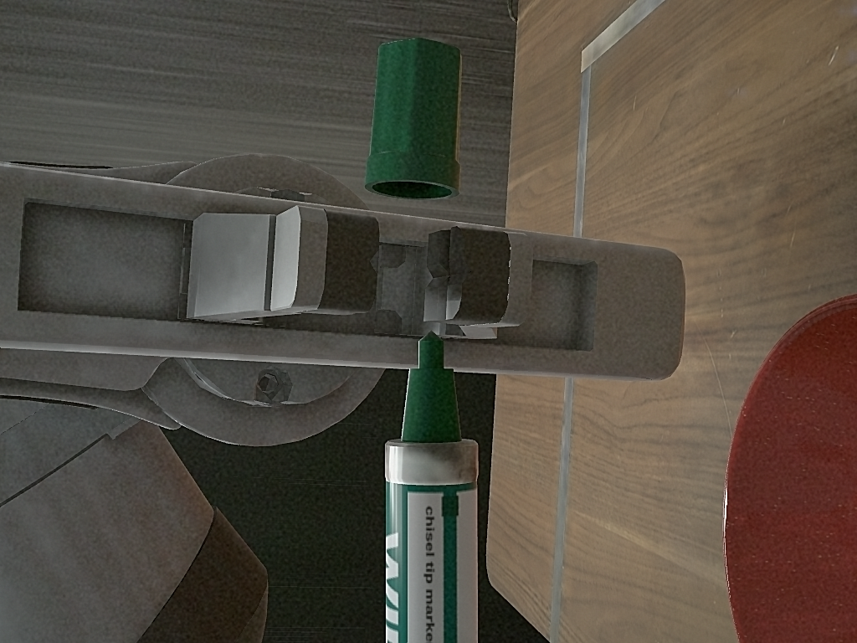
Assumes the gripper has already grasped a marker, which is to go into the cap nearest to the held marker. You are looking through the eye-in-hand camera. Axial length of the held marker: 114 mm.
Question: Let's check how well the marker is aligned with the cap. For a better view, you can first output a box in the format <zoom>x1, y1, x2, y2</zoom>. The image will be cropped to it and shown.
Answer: <zoom>190, 40, 660, 510</zoom>
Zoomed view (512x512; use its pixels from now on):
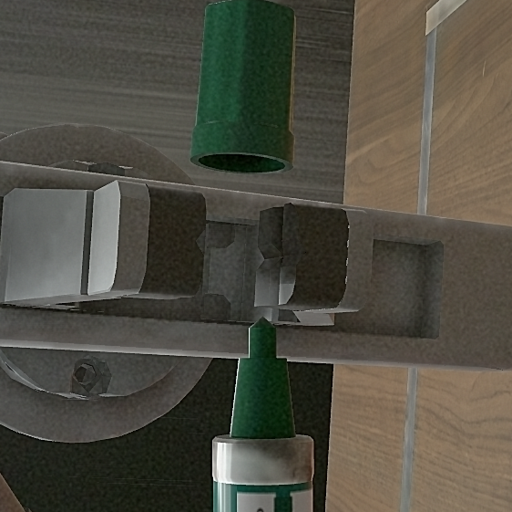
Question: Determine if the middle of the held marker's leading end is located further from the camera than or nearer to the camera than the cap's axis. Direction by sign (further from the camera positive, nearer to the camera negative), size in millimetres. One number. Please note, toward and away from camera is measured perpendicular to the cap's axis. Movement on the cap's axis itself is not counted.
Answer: -2.0
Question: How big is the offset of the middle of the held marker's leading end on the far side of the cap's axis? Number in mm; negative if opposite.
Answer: -2.0
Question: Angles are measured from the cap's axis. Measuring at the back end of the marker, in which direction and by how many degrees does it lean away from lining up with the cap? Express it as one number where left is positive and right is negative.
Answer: -4°
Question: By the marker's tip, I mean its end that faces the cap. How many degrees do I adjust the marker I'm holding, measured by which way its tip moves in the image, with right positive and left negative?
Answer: 4°
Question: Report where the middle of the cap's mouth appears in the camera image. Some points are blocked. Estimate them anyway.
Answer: (241, 163)
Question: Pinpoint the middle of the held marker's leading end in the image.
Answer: (262, 316)
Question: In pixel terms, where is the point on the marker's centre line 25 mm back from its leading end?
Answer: (262, 467)
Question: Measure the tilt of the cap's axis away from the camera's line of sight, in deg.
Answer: 78°
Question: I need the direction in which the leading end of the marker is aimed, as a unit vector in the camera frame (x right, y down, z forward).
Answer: [0.00, -1.00, 0.06]
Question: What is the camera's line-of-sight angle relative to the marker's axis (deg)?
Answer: 87°
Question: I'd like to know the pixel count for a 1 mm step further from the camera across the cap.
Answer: 1.2
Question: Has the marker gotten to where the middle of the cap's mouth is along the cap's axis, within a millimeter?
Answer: No
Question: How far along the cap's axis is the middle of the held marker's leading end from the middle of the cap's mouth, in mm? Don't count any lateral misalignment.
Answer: 25.9 mm
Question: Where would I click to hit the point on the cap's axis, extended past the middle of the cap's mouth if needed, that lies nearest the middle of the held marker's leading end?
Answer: (232, 314)
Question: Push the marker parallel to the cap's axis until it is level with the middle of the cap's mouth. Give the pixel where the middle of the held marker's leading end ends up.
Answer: (272, 163)
